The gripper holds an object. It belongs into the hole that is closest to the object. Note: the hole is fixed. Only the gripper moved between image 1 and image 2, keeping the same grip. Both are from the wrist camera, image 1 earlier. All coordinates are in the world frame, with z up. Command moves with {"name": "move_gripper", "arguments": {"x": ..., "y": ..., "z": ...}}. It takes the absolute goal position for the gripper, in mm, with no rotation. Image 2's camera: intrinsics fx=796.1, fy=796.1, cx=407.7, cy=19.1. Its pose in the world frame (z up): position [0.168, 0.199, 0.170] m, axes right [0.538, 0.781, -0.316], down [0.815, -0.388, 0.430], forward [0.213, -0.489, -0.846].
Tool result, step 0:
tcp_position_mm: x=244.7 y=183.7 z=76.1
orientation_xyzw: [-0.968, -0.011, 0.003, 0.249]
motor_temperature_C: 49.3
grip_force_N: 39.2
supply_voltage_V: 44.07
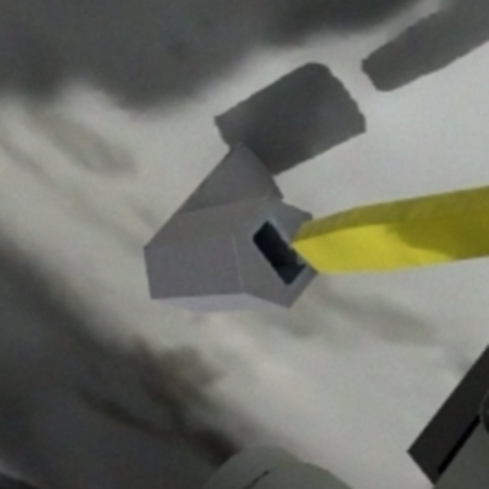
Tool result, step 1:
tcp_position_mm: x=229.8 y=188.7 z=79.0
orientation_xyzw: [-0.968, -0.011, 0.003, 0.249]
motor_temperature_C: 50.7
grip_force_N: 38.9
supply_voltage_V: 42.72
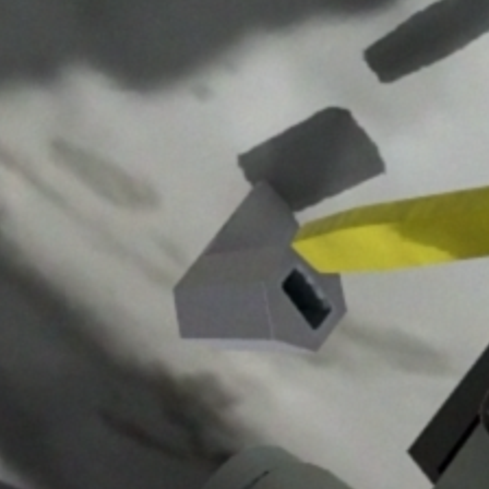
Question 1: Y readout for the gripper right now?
188.7 mm

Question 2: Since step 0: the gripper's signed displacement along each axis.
x=-14.9 y=5.0 z=2.9

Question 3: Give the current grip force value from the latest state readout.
38.9 N

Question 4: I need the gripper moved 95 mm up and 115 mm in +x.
{"name": "move_gripper", "arguments": {"x": 344.8, "y": 188.7, "z": 174.0}}
